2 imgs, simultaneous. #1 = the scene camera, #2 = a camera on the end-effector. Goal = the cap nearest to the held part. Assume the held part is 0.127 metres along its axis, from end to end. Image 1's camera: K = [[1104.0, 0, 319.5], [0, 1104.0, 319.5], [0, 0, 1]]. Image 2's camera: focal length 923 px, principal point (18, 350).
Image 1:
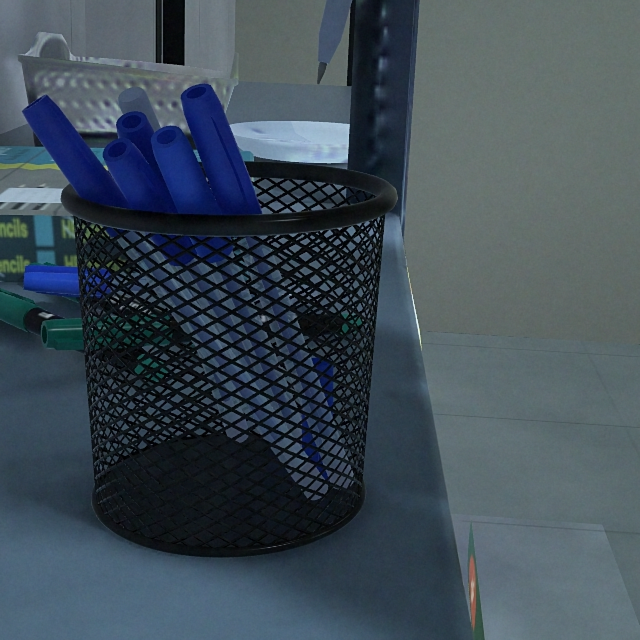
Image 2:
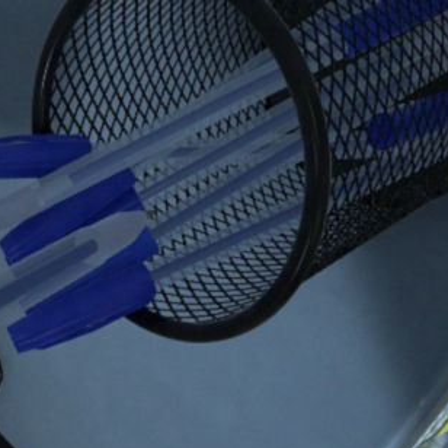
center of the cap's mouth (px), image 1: (317, 361)
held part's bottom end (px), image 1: (318, 84)
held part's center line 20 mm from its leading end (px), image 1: (336, 11)
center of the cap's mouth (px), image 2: (381, 131)
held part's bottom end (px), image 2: (155, 210)
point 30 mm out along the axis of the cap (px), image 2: (309, 157)
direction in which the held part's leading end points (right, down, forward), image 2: [0.57, -0.37, 0.73]
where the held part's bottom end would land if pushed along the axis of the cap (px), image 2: (378, 131)
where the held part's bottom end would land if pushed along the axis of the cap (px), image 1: (315, 362)

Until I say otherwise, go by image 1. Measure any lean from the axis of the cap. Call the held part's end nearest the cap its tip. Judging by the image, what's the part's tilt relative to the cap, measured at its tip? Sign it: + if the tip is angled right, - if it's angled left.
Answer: -14°

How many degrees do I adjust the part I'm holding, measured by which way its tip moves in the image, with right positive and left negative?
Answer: 14°

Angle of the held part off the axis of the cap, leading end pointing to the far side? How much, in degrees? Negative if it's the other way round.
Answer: -7

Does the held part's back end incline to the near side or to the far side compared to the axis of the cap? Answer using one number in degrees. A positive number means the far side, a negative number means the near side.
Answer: 7

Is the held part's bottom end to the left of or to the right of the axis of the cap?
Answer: left

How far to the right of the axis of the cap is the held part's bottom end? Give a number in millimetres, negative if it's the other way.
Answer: -1

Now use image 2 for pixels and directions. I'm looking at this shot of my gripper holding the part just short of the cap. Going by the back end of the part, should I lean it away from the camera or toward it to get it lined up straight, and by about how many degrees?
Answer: Away from the camera, 15°

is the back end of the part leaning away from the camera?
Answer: no
